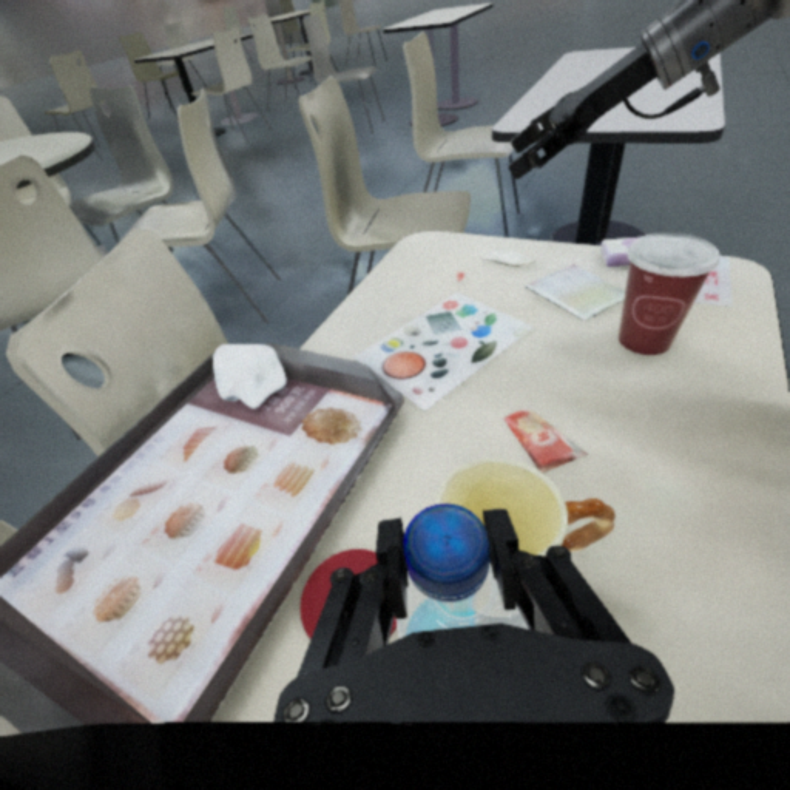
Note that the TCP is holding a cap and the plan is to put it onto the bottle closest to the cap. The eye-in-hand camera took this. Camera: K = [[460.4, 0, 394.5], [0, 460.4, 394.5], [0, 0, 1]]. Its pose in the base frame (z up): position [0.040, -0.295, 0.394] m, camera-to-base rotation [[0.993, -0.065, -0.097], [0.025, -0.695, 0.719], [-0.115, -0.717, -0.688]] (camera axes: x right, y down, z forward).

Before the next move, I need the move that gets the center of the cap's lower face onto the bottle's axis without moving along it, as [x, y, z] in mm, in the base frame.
[5.1, 7.0, 0.0]
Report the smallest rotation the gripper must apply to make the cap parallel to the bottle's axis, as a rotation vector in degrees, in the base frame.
[-1, 0, 0]
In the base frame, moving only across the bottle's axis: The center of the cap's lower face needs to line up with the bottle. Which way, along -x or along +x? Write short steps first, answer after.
Move right ≈ 5.0 mm, along [1.00, -0.01, 0.00]
Move to the far side ≈ 7.0 mm, along [0.01, 1.00, 0.00]
x: 5.0 × 1.0 + 7.0 × 0.01 = 5.1 mm
=> +x
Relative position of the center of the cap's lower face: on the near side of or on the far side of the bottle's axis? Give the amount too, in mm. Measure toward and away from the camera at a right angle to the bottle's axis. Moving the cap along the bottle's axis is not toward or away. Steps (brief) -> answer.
Leading end at [447, 560], bottle at [460, 570]
Gap along the axis ≈ 23.2 mm
Pushed straight on, it lands at [449, 586]
Its miss has a component of 16.4 px to the near side
Scale that way ≈ 2.33 px/mm
Offset = 16.4 / 2.33 = 7.0 mm
=> 7.0 mm to the near side
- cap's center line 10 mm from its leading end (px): [446, 548]
